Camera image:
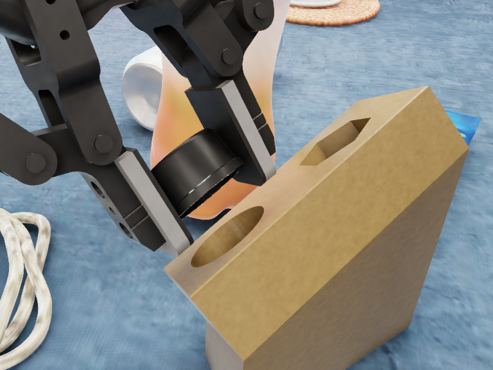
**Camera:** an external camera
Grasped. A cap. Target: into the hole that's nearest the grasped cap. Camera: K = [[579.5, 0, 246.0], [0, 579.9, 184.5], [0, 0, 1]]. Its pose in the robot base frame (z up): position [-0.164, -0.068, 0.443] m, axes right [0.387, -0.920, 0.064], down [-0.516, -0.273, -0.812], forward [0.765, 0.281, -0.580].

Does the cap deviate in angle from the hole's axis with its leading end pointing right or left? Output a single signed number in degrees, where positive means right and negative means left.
+1

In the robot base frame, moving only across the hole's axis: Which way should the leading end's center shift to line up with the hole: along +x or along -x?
+x

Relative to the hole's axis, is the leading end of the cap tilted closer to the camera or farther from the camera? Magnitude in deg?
closer, 15 degrees

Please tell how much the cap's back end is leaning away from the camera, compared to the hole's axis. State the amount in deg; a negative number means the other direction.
+15

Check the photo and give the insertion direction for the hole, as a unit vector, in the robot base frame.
[0.00, -0.70, -0.71]

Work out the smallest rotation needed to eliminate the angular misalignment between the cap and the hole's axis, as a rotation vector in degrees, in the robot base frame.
[11, -7, 7]

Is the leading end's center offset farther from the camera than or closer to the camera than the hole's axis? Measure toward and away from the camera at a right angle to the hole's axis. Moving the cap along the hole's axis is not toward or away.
closer

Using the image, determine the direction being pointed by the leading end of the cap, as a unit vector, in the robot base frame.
[-0.17, -0.81, -0.56]
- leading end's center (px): (207, 195)
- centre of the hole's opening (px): (227, 235)
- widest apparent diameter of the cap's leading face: 98 px
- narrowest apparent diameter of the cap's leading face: 6 px
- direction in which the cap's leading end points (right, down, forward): [0.65, 0.76, -0.04]
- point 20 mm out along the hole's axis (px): (193, 193)
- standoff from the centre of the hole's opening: 18.8 mm
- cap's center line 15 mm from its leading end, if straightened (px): (179, 160)
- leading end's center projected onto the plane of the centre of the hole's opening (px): (241, 237)
